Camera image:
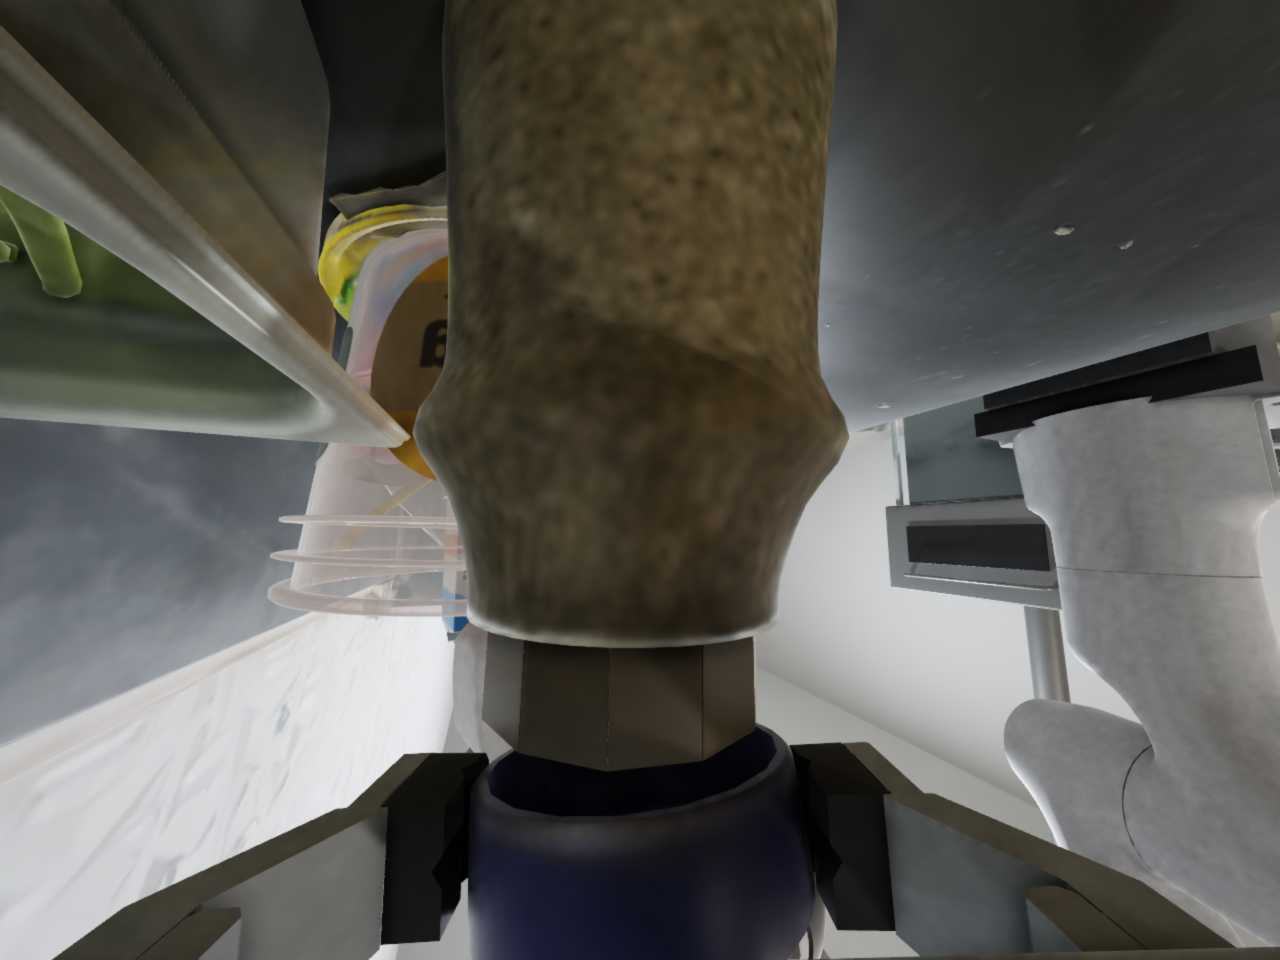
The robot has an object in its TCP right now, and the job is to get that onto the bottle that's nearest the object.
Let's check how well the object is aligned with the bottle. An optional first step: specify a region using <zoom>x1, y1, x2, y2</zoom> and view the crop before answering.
<zoom>290, 320, 930, 960</zoom>
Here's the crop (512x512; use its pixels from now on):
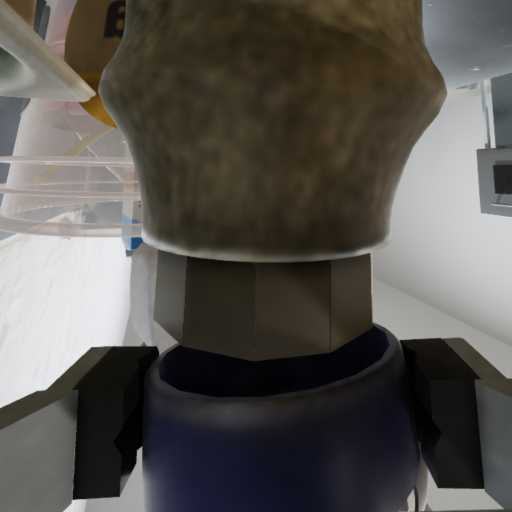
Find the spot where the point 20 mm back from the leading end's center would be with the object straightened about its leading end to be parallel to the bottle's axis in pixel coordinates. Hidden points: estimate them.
(273, 438)
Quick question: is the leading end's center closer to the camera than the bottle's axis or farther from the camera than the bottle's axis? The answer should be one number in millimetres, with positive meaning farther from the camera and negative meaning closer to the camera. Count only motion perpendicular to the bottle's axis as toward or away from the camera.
+0.1
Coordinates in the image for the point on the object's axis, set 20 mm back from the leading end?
(283, 450)
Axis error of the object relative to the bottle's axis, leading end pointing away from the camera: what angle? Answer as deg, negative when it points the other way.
+11
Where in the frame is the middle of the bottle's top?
(266, 298)
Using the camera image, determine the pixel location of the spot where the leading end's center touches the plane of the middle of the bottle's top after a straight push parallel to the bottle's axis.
(276, 298)
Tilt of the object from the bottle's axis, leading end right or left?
Left
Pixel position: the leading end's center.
(275, 343)
